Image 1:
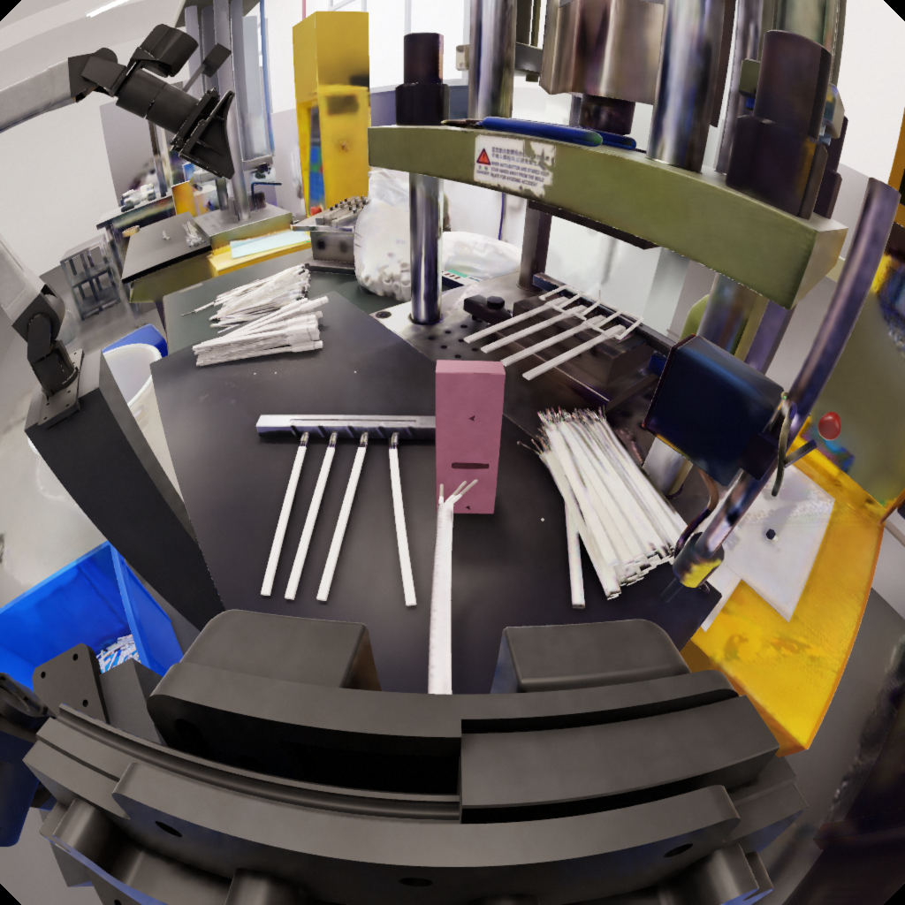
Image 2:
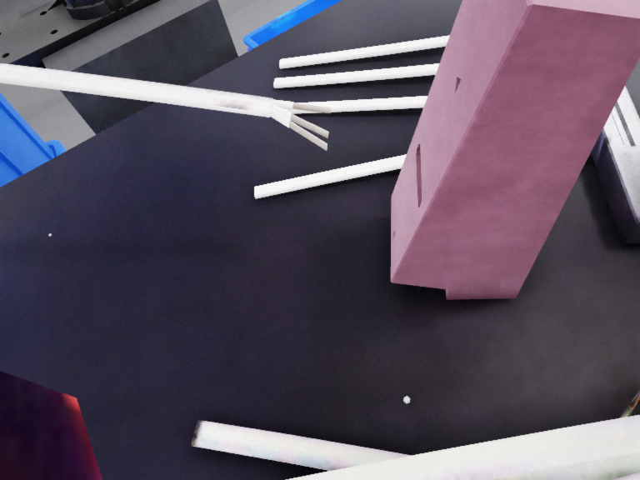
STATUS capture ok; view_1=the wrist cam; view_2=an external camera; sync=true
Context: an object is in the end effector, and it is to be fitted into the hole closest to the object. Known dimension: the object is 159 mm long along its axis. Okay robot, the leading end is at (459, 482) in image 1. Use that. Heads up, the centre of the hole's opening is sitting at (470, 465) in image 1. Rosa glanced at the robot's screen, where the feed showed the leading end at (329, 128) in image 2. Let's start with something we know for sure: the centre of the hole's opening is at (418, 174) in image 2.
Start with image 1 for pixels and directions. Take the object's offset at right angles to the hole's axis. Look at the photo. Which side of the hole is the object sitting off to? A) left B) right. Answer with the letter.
A
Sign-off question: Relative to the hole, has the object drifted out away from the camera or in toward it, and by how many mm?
In toward the camera, 8.1 mm
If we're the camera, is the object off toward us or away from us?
toward us
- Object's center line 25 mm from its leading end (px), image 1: (459, 508)
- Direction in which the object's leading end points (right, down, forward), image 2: [0.99, 0.11, 0.02]
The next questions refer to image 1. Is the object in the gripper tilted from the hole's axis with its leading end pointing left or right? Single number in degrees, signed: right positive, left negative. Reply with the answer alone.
-1
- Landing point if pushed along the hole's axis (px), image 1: (459, 456)
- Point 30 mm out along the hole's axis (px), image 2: (327, 163)
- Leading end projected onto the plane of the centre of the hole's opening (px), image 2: (424, 140)
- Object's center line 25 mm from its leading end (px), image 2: (251, 118)
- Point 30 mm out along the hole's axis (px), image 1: (471, 492)
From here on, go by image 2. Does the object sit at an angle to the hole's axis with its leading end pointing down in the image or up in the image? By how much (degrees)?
1 degree up
